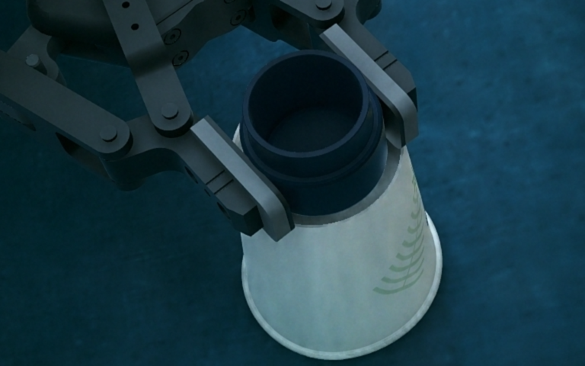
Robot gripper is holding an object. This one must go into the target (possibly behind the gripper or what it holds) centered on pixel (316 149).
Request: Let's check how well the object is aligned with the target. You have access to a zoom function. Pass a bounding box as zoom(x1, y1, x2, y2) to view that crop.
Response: zoom(110, 0, 460, 350)
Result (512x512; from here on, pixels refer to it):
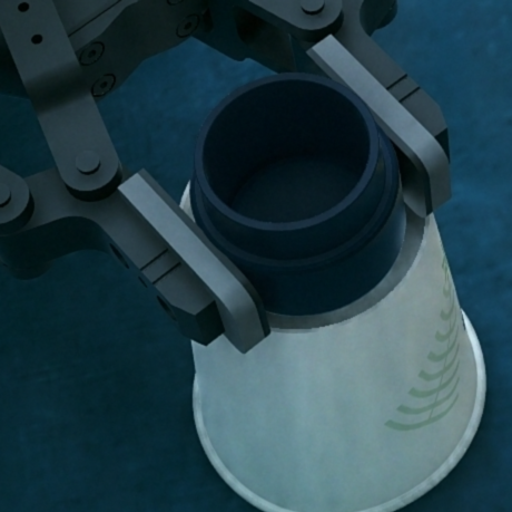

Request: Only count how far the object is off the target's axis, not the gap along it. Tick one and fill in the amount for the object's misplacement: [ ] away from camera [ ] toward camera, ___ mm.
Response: Toward camera, 6 mm

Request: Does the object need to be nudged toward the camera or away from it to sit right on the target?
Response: Away from it

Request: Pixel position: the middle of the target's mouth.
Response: (302, 219)

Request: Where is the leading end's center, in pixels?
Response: (305, 230)

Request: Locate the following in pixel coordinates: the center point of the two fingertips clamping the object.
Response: (327, 239)

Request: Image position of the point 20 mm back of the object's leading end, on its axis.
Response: (293, 179)

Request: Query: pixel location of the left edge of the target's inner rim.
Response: (181, 245)

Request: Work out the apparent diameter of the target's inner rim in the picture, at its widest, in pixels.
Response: 247 px

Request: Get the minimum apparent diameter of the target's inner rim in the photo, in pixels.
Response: 210 px

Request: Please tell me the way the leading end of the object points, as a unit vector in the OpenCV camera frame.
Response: [0.14, 0.48, 0.86]

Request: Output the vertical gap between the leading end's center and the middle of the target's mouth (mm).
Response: 5 mm

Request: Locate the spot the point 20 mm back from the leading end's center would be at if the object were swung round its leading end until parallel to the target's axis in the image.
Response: (294, 180)

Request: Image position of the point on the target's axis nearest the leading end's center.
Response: (299, 207)

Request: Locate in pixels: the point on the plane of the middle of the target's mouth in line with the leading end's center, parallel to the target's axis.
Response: (308, 242)

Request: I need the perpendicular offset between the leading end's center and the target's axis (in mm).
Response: 6 mm
